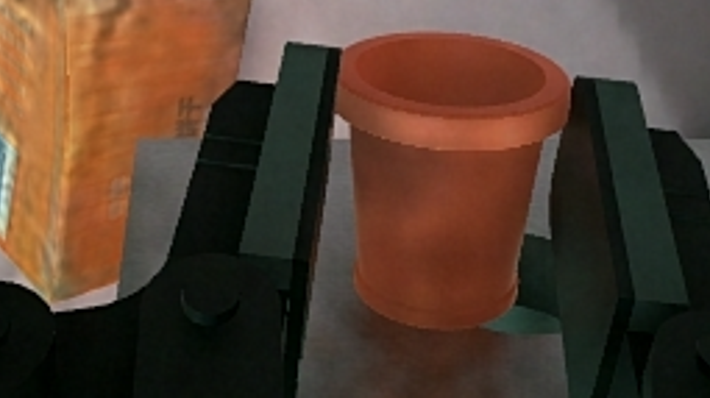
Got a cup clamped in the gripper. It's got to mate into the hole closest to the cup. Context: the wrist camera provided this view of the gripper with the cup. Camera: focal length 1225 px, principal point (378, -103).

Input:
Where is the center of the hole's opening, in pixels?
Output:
(512, 278)
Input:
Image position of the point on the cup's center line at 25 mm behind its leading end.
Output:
(447, 104)
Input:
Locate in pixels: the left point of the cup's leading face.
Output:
(353, 276)
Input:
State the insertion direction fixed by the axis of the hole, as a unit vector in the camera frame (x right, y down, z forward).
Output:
[-0.06, 0.98, 0.21]
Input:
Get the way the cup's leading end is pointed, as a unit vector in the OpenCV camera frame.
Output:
[-0.05, 0.97, 0.22]
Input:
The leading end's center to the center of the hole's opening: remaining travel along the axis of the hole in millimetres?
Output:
1.9 mm
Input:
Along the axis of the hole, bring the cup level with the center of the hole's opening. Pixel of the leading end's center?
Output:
(433, 298)
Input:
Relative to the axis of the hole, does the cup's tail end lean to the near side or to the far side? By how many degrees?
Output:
near side, 1 degree
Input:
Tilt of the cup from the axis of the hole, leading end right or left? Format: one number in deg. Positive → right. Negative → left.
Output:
0
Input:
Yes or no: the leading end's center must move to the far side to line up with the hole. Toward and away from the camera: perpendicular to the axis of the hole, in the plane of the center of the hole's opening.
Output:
yes
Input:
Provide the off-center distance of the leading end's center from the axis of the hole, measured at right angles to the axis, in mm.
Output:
12.6 mm
